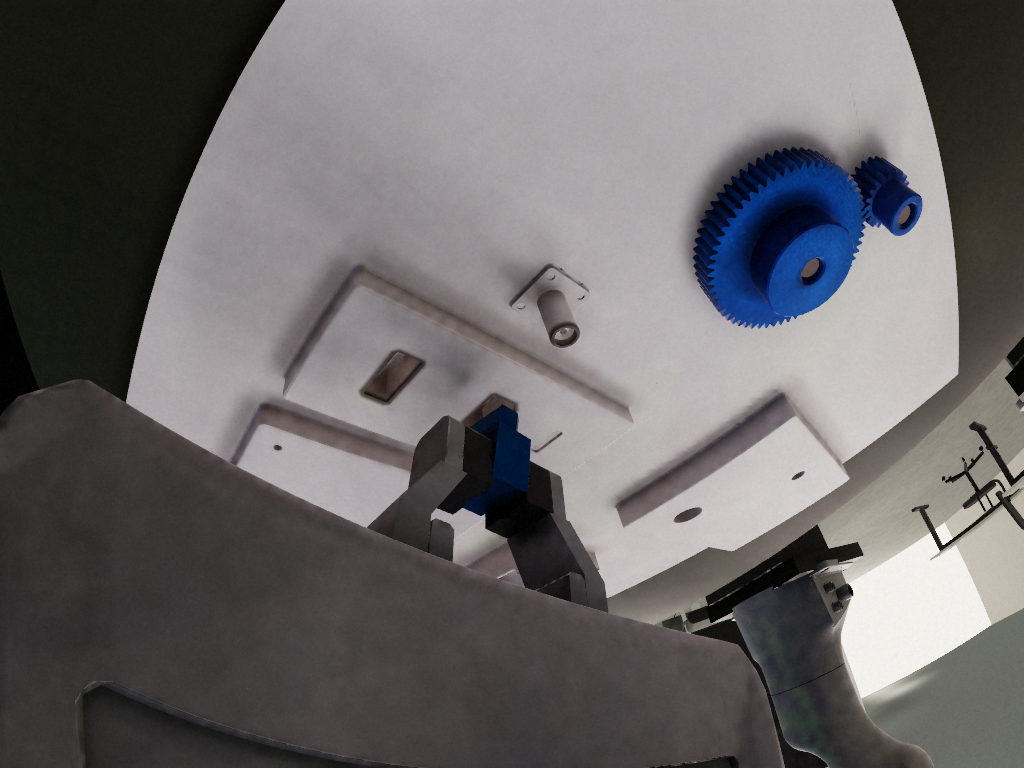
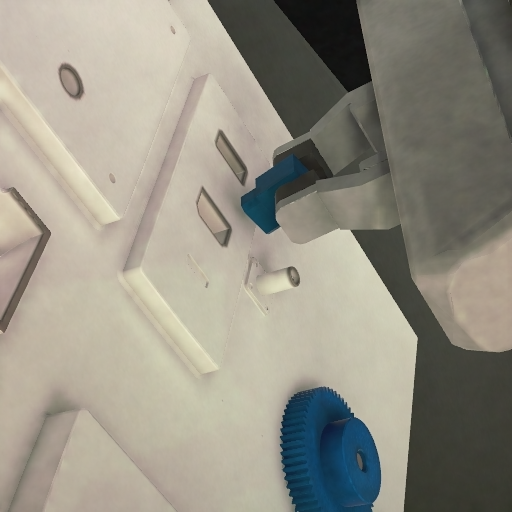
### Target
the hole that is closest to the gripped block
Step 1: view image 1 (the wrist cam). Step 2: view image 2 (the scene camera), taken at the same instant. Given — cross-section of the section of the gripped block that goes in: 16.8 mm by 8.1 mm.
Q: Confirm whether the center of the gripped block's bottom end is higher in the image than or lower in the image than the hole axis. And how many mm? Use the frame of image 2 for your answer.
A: 4.2 mm lower
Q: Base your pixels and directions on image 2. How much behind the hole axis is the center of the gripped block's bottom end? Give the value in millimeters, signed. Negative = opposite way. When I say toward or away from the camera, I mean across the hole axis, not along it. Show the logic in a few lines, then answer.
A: Image 2: leading end at x=255, y=217, hole at x=213, y=219
Image 1: leading end at x=495, y=422, hole at x=487, y=418
Let g be the gap along the axis, d the offset away from image 2's camera, and s the offset downward in image 2
s ≈ 4.2 mm
In image 2 it looks 14.7 mm out along the axis: 0.89 g + 0.46 d = 14.7
In image 1 it looks 1.5 mm out along the axis: 0.79 g - 0.6 d - 0.12 s = 1.5
Solving: g = 10.9 mm, d = 11.0 mm
Answer: 11.0
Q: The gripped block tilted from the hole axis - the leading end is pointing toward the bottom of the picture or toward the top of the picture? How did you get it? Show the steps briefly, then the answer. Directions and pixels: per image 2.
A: Leading end at x=255, y=217
10 mm back along its center line: x=276, y=203
If it were straight, that would be at x=278, y=209
The difference has a component of 6.6 px toward the top of the picture
At about 2.73 px/mm, that's 6.6 / 2.73 = 2.4 mm
Its tail end leans asin(2.4 / 10) = 14° that way, so its leading end points toward the bottom of the picture
Answer: Down
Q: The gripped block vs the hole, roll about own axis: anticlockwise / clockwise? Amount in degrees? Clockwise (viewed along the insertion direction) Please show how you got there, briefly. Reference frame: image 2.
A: Across its leading end, its midline runs from x=240, y=203 to x=269, y=231
Matched to the hole, that would run from x=240, y=202 to x=269, y=231
So it's rolled about 1° anticlockwise
Answer: 1° anticlockwise
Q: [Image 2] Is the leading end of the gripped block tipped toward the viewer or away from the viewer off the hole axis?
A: Toward
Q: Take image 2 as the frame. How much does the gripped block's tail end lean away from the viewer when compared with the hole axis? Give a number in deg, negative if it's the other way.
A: 4
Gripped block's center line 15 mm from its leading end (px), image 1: x=490, y=464
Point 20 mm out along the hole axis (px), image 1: x=496, y=468
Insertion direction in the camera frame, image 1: [-0.17, -0.73, 0.66]
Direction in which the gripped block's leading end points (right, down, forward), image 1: [0.08, -0.74, 0.66]
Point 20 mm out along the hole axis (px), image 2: x=260, y=203
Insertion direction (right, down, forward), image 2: [-0.86, 0.27, 0.44]
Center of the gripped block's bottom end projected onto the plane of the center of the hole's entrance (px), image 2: x=230, y=225
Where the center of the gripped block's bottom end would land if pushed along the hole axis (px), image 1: x=490, y=395
